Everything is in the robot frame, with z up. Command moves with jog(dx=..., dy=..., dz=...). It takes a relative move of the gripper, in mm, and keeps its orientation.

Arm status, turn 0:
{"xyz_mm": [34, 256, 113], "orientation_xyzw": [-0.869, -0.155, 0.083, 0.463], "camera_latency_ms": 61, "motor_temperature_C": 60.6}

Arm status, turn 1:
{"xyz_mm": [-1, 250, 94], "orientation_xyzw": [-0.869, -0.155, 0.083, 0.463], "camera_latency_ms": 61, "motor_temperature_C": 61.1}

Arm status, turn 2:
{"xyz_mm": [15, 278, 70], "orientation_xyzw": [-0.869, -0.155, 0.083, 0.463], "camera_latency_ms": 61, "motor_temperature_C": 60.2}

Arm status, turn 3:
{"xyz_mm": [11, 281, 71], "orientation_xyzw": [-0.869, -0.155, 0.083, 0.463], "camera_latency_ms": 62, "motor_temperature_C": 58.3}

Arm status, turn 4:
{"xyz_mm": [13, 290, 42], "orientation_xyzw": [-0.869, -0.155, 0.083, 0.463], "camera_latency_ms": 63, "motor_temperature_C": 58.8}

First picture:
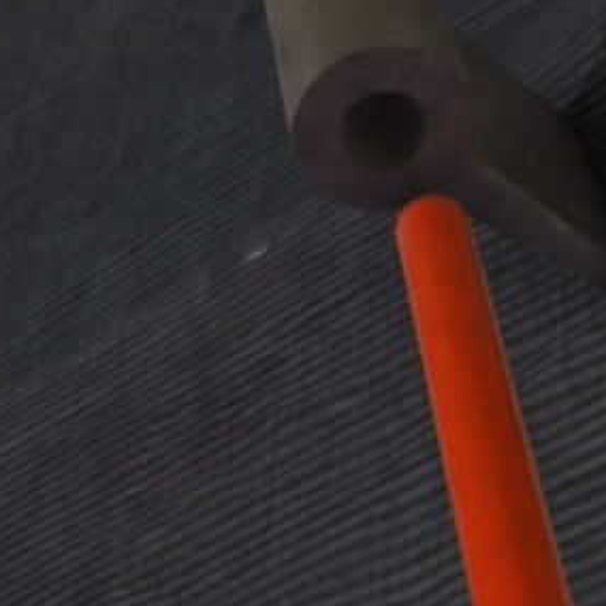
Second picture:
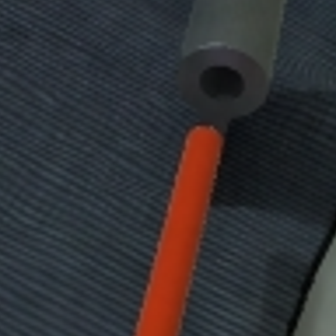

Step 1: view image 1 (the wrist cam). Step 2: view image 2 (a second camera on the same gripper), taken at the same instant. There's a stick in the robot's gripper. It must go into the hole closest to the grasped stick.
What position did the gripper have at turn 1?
[-1, 250, 94]
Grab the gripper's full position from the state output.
[13, 290, 42]
